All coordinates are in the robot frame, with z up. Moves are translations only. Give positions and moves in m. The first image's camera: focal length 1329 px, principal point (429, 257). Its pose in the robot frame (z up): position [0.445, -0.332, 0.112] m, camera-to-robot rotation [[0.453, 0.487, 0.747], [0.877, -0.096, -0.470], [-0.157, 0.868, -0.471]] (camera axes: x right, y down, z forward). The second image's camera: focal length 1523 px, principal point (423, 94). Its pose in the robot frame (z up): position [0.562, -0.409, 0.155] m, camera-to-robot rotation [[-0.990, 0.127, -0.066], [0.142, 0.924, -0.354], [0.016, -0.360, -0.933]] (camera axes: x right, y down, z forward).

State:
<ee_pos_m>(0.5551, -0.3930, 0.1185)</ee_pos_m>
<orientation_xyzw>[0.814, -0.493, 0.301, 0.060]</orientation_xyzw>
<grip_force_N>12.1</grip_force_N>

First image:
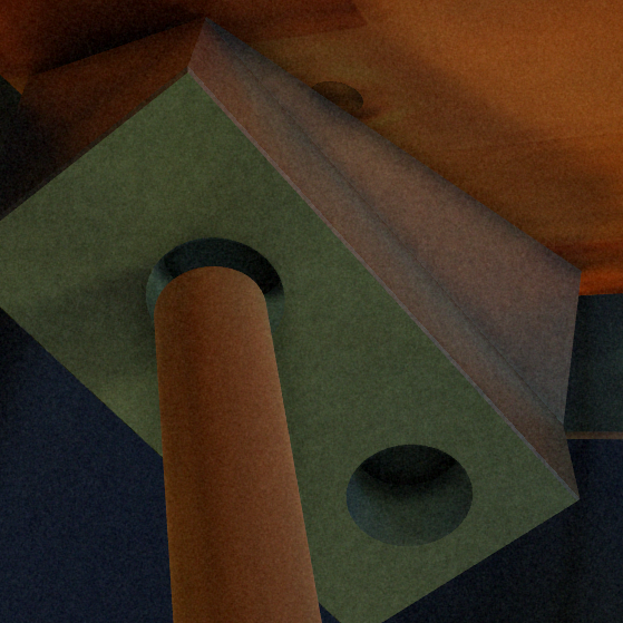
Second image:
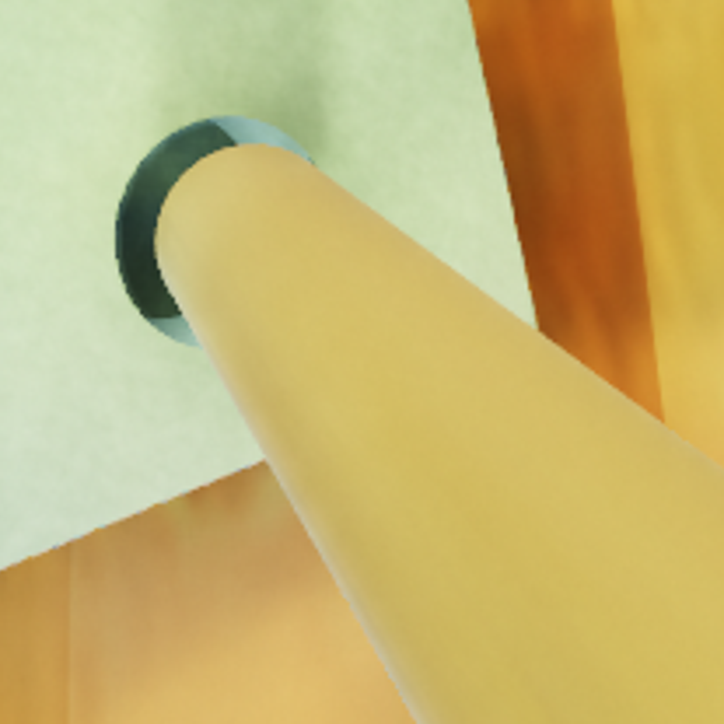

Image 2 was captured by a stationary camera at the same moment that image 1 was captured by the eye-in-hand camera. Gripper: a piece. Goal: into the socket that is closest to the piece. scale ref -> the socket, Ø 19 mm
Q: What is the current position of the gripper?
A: (0.5551, -0.3930, 0.1185)
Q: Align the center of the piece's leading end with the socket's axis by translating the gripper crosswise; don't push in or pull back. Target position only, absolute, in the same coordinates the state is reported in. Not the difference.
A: (0.5555, -0.3928, 0.1186)
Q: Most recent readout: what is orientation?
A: [0.814, -0.493, 0.301, 0.060]
